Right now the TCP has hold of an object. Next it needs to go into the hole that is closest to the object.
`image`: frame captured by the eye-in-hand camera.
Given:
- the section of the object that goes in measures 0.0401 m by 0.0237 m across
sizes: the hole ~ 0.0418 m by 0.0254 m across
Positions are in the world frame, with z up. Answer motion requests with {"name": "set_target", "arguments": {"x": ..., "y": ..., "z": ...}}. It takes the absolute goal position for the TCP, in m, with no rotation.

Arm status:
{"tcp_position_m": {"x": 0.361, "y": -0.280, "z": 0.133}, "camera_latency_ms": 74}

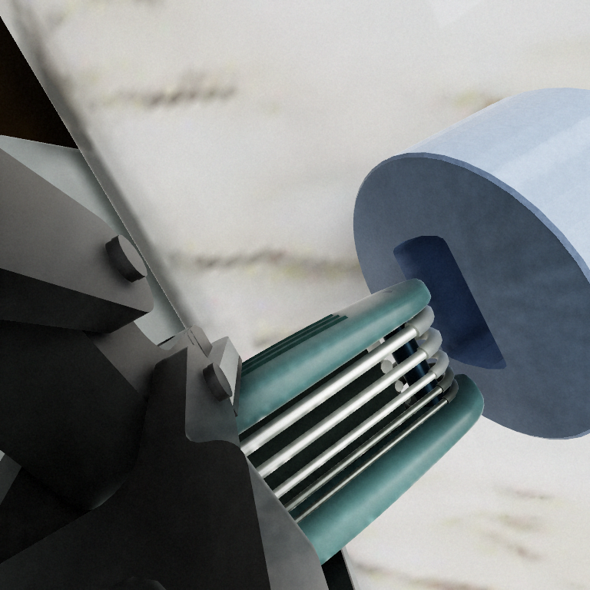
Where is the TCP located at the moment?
{"x": 0.361, "y": -0.280, "z": 0.133}

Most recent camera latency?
74 ms

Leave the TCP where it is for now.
{"name": "set_target", "arguments": {"x": 0.361, "y": -0.280, "z": 0.133}}
